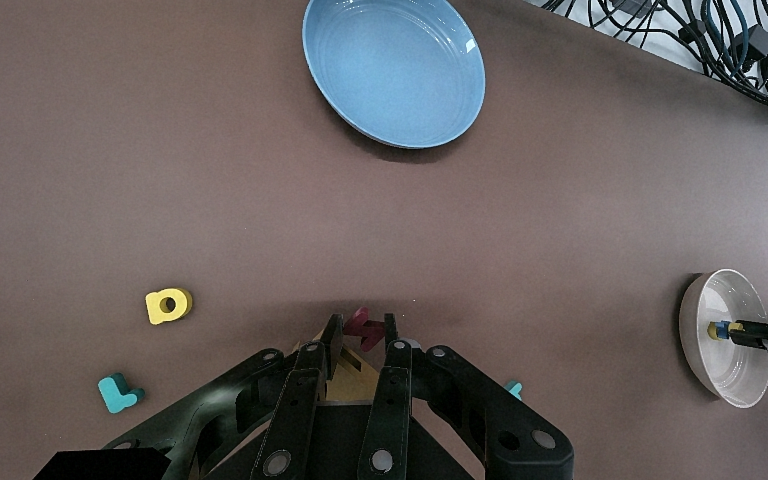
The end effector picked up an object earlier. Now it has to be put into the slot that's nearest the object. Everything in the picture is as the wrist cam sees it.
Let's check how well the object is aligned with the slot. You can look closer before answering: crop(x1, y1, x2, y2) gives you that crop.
crop(290, 310, 390, 410)
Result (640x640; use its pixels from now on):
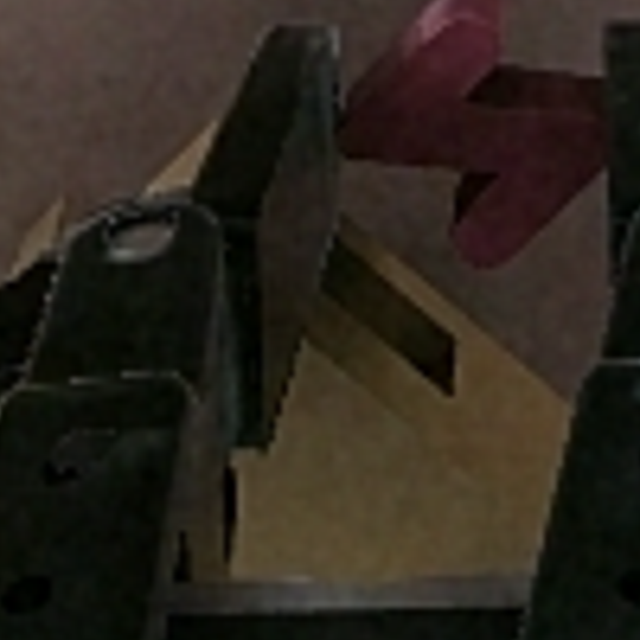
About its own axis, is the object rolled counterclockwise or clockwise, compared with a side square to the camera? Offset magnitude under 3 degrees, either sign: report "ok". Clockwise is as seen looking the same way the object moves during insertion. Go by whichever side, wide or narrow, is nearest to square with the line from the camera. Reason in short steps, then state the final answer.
Across its leading end, its midline runs from [331, 127] to [487, 252]
Square to the camera, that would run from [342, 110] to [479, 272]
So it's rolled about 21° counterclockwise
Answer: Counterclockwise
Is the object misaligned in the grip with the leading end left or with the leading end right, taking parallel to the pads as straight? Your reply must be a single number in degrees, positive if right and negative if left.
-44
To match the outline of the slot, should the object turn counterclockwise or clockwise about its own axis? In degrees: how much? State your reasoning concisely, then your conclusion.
Across its leading end, its midline runs from [331, 127] to [487, 252]
Matched to the slot, that would run from [331, 126] to [487, 253]
So it's rolled about 1° counterclockwise
Answer: 1 degree clockwise
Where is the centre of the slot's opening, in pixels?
[370, 297]
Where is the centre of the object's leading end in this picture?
[410, 190]
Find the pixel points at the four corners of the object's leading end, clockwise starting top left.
[337, 105], [489, 227], [484, 278], [324, 151]
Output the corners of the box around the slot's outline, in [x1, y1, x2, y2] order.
[277, 200, 457, 399]
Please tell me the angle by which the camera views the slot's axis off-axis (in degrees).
60
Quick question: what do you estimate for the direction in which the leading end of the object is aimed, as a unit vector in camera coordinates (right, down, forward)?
[-0.68, 0.72, 0.14]
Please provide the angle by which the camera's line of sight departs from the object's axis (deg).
60
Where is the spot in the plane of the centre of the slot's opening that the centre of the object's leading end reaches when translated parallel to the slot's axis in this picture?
[341, 258]
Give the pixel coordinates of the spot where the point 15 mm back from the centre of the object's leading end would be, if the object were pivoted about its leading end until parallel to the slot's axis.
[504, 97]
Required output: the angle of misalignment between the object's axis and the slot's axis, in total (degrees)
3
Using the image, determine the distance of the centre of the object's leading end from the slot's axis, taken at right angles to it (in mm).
5.2
